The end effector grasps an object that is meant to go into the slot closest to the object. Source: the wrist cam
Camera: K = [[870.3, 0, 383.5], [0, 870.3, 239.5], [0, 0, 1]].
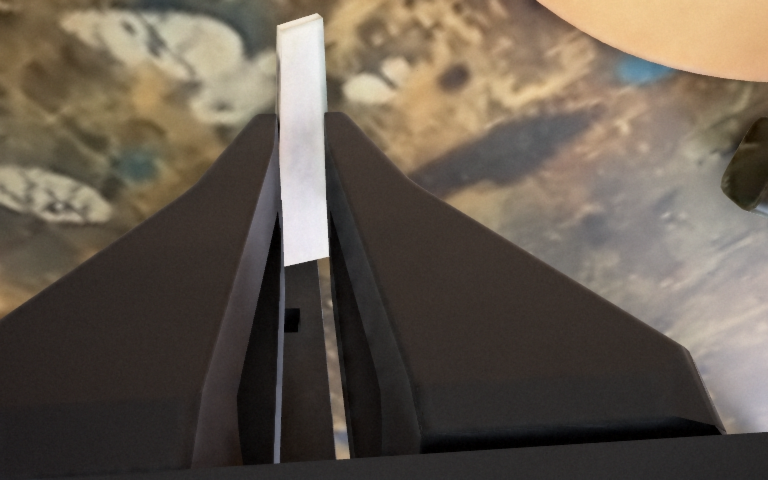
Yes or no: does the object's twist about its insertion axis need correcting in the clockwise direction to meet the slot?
Yes
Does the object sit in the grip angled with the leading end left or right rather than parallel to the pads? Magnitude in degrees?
left, 1 degree
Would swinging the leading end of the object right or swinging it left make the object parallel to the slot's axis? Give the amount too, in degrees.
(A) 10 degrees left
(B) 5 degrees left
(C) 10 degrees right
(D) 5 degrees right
B
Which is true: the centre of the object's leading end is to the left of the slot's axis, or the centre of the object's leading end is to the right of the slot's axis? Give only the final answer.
right
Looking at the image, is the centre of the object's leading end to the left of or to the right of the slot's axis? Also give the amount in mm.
right, 5.8 mm
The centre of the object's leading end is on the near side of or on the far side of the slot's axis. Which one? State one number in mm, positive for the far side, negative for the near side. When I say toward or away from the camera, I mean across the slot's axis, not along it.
-0.3
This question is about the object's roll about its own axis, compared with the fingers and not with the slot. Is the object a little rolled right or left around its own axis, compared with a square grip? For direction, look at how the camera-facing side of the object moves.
right
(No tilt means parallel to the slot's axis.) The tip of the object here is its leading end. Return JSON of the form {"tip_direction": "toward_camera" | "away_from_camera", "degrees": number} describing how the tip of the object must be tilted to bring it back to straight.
{"tip_direction": "away_from_camera", "degrees": 13}
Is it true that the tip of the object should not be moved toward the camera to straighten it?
Yes
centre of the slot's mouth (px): (263, 320)
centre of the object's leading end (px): (304, 258)
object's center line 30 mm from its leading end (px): (300, 72)
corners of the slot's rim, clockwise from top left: (226, 308), (299, 308), (301, 332), (225, 333)
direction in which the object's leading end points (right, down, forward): [-0.03, 0.87, 0.50]
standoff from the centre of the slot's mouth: 15.1 mm
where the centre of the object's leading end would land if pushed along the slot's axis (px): (298, 323)
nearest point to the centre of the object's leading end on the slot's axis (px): (266, 255)
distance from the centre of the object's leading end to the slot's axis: 5.8 mm
